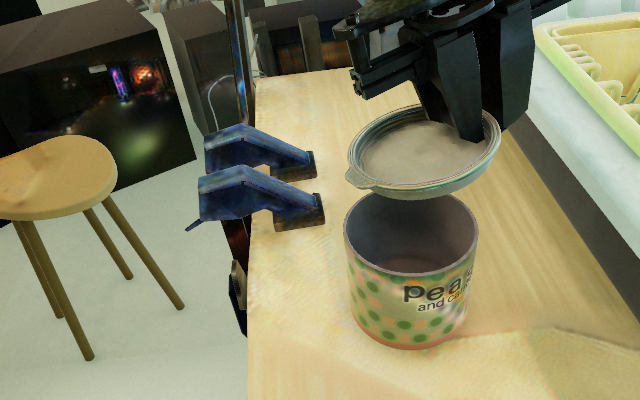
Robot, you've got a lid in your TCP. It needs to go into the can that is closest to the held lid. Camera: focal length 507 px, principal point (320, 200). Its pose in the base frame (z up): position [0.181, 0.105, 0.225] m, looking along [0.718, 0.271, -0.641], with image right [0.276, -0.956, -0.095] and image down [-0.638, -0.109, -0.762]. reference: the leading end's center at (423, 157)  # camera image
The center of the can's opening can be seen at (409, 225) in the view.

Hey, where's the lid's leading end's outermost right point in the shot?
(493, 148)
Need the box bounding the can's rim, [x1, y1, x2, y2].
[346, 186, 474, 272]
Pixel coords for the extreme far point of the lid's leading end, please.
(424, 122)
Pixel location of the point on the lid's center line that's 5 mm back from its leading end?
(421, 148)
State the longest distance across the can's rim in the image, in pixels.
128 px
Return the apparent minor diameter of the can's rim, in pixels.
86 px
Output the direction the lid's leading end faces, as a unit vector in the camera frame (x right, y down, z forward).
[0.27, 0.76, 0.59]
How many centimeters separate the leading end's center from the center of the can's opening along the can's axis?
3.38 cm
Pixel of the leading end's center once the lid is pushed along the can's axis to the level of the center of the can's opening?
(421, 214)
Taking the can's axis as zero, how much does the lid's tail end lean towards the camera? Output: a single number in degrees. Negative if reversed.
-0.5
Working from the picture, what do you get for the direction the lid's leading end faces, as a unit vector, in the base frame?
[0.01, -0.19, -0.98]
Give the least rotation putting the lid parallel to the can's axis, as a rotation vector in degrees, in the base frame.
[11, 1, 0]
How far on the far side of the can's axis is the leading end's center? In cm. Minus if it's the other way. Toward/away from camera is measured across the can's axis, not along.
+0.78
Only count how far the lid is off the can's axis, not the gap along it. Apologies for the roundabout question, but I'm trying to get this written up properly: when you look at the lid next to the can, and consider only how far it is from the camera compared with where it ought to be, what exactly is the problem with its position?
It's too far from the camera
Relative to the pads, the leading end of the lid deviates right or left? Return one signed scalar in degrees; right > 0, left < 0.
-0.2
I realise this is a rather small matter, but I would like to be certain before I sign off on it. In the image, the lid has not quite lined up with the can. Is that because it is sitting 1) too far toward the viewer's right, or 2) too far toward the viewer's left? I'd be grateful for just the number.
1
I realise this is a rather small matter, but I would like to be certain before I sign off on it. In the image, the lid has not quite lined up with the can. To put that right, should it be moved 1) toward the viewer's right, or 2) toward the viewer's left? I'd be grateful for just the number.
2
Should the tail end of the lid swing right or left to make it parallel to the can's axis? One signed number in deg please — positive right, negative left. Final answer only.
+10.7
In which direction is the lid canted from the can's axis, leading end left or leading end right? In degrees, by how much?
right, 10.7°
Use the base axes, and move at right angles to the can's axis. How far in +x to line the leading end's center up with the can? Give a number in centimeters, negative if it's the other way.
-0.84
